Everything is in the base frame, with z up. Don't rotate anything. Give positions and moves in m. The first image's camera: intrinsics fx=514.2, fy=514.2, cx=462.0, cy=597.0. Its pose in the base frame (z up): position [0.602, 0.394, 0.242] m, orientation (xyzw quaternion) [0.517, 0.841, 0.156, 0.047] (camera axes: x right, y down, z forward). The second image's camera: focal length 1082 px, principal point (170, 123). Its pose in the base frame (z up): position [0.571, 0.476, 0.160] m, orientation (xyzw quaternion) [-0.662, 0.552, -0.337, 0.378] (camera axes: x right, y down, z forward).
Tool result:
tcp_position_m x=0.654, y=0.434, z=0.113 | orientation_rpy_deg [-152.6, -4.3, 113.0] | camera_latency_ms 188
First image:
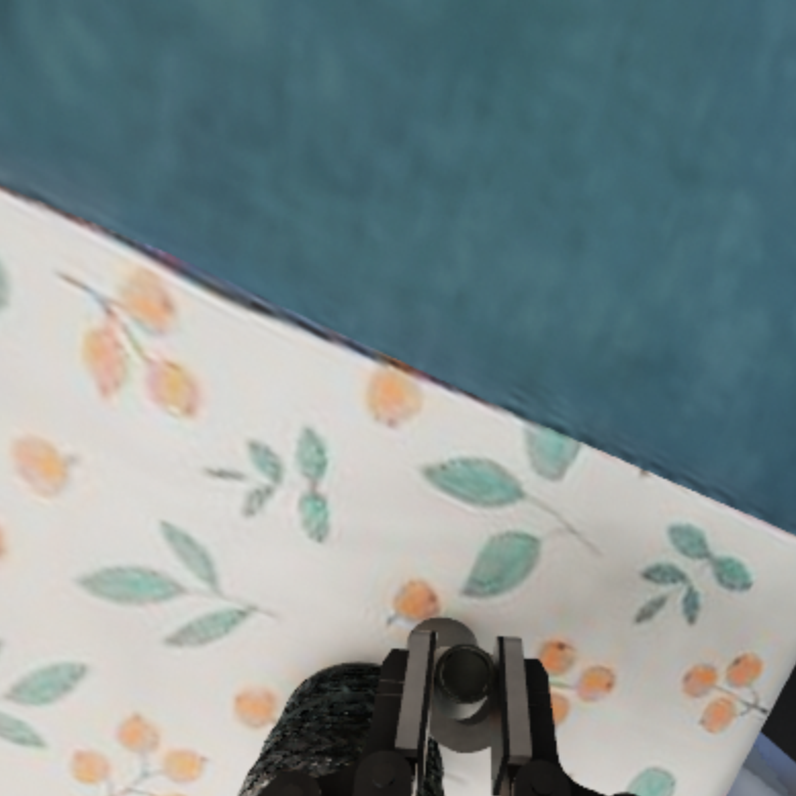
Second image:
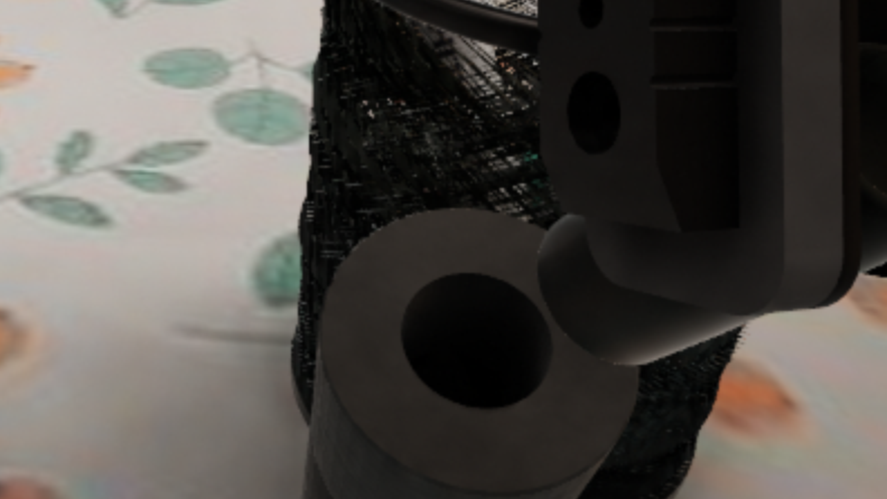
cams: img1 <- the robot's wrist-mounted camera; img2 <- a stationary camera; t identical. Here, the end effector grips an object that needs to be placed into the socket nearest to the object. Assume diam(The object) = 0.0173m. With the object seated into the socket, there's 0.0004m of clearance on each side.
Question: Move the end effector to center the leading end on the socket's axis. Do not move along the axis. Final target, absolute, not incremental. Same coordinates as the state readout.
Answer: x=0.655, y=0.445, z=0.113
